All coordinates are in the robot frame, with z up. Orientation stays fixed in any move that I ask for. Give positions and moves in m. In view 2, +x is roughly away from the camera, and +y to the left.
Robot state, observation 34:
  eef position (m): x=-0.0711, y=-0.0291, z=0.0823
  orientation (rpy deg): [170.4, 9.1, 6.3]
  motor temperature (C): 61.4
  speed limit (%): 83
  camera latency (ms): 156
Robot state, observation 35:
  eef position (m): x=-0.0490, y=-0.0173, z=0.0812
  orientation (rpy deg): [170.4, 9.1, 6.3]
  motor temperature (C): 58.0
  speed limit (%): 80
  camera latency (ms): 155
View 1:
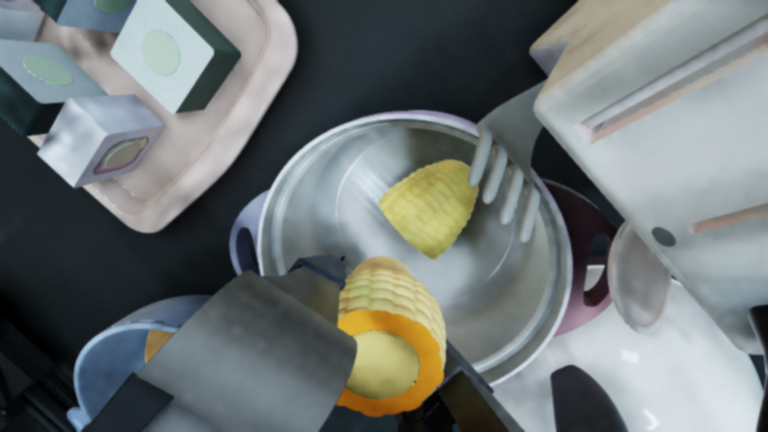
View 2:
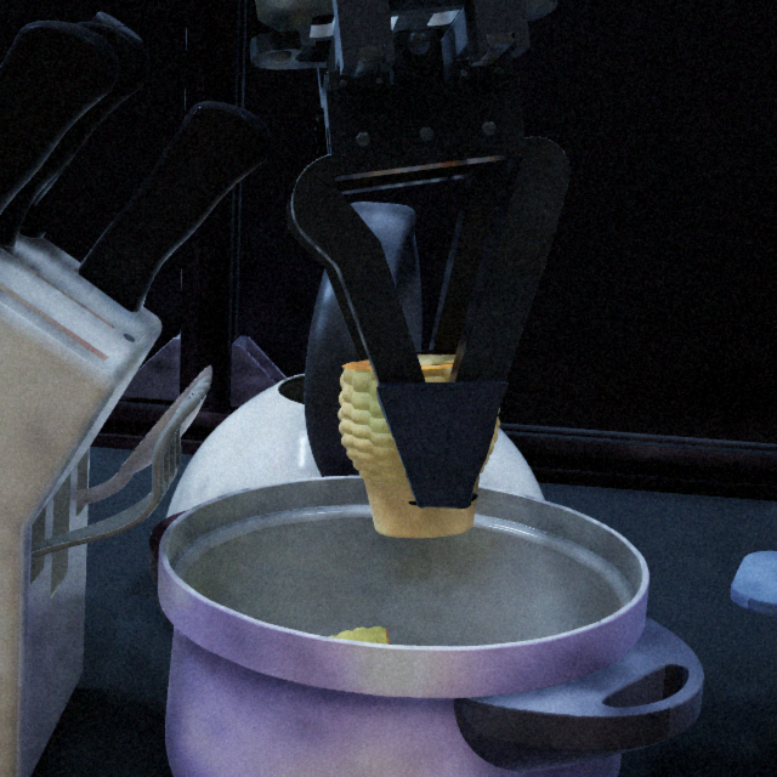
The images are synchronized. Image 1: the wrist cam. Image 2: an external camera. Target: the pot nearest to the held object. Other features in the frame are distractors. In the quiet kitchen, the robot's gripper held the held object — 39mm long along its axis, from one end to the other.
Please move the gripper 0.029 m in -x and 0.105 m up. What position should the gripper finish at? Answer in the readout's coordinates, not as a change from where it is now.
x=-0.0780, y=-0.0173, z=0.1862

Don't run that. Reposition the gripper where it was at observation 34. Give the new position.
x=-0.0711, y=-0.0291, z=0.0823

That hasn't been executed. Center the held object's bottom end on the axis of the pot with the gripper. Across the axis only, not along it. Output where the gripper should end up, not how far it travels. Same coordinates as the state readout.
x=-0.0453, y=-0.0129, z=0.0812
